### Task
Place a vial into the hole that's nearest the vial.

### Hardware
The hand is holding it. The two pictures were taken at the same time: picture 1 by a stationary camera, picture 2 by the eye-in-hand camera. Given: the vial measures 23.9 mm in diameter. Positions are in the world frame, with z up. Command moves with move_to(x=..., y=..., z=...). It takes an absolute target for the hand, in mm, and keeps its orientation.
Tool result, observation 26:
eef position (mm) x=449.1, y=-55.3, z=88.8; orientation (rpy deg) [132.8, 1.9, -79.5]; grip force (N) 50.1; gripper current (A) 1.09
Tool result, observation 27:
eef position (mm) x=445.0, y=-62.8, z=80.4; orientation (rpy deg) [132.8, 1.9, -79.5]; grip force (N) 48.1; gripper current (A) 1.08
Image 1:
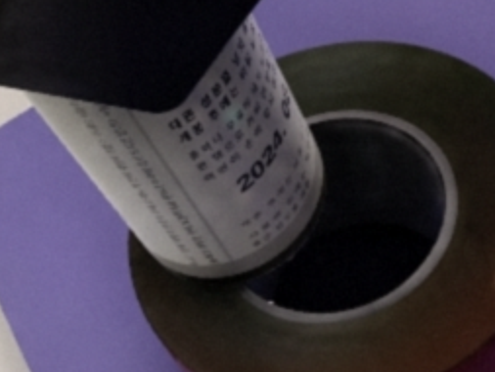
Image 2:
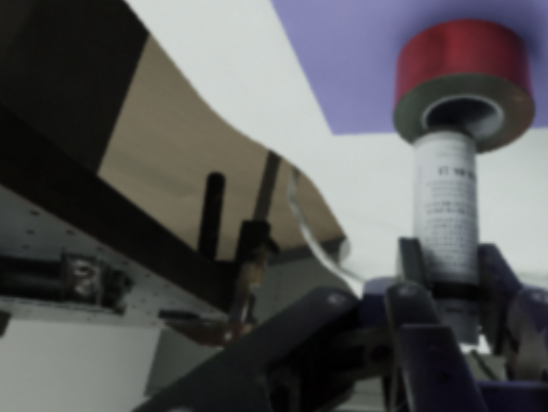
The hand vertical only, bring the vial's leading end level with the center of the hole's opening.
move_to(x=445.0, y=-62.8, z=78.6)
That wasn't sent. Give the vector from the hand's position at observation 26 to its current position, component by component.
x=-4.1, y=-7.5, z=-8.4
